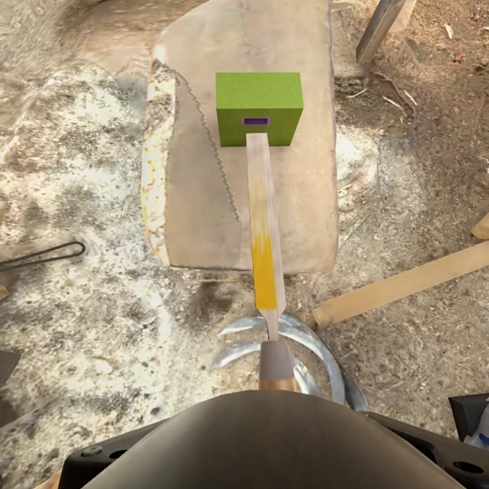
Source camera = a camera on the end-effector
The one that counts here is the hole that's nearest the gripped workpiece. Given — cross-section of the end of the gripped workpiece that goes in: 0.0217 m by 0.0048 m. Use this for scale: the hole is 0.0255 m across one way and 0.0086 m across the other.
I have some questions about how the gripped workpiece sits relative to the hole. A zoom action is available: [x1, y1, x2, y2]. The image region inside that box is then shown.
[190, 80, 330, 220]
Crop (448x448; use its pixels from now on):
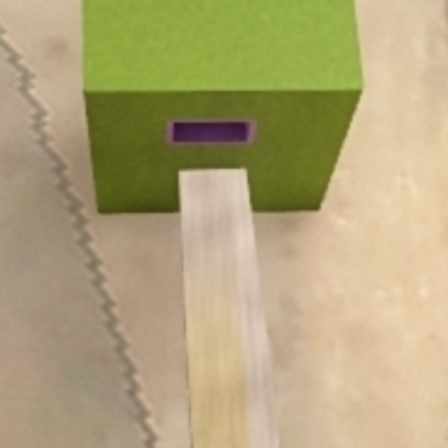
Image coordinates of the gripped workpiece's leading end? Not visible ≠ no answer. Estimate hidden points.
(211, 175)
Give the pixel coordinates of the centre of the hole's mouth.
(210, 132)
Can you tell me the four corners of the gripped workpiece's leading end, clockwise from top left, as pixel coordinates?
(178, 170), (245, 167), (244, 180), (178, 182)
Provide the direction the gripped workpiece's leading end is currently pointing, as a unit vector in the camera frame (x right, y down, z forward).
[-0.04, -0.93, 0.37]
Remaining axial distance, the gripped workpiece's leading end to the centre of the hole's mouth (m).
0.0231 m
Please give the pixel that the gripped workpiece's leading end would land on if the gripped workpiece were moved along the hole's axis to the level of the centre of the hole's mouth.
(208, 113)
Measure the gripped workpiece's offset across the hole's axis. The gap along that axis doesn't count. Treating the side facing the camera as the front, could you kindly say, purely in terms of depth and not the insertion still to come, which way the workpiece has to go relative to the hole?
Toward the back
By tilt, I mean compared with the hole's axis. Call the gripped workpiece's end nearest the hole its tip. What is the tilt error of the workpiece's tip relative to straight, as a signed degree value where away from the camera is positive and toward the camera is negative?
+10°
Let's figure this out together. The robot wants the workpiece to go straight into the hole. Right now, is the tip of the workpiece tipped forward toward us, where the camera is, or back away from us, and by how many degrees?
Back away from us, 10 degrees.
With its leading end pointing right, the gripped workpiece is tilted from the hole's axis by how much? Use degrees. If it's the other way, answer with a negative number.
-1
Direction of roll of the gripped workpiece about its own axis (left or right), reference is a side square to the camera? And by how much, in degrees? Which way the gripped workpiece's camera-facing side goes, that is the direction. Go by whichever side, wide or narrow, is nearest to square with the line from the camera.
Right, 7°
